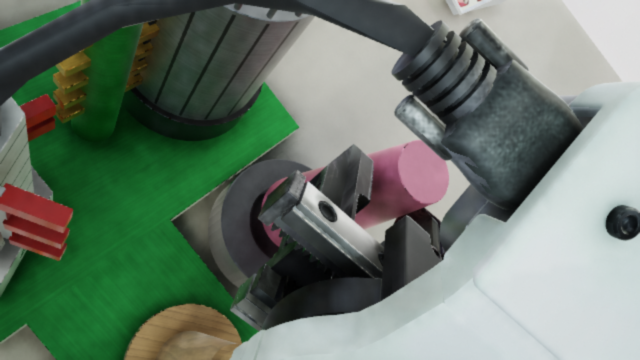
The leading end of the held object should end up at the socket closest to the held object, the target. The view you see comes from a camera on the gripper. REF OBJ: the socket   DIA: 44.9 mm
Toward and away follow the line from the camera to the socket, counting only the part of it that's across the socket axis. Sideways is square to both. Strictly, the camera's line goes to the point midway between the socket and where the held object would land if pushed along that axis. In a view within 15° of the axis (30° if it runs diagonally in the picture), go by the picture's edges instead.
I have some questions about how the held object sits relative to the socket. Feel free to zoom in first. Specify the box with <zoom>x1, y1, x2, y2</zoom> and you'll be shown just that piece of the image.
<zoom>170, 80, 450, 360</zoom>
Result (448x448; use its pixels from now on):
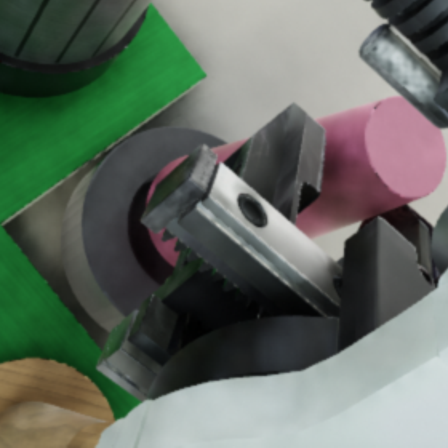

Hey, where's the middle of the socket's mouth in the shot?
[189, 229]

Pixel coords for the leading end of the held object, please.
[202, 215]

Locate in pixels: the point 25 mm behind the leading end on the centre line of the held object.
[238, 203]

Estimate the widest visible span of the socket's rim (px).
130

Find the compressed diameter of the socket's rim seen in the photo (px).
116

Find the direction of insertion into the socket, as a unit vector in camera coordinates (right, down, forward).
[-0.46, 0.30, 0.84]

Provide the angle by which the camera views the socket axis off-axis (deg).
28

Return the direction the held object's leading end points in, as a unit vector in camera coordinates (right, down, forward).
[-0.49, 0.21, 0.85]

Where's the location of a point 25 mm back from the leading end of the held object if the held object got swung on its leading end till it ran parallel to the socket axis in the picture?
[236, 196]

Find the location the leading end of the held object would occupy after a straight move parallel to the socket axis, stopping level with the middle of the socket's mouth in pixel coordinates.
[195, 219]

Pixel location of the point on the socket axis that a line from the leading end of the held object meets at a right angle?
[196, 225]

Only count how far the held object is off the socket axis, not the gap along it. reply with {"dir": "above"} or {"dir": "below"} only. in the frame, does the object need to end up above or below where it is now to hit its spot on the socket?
{"dir": "below"}

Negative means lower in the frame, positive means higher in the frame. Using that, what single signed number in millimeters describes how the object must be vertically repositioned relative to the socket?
-2 mm

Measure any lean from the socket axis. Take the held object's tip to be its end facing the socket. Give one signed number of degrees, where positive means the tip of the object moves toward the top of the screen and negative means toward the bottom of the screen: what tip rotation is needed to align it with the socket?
-5

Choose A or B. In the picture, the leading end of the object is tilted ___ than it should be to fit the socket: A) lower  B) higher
B

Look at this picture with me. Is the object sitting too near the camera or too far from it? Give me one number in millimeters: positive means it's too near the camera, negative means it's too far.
-4 mm

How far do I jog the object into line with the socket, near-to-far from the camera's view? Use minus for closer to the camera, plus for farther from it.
-4 mm
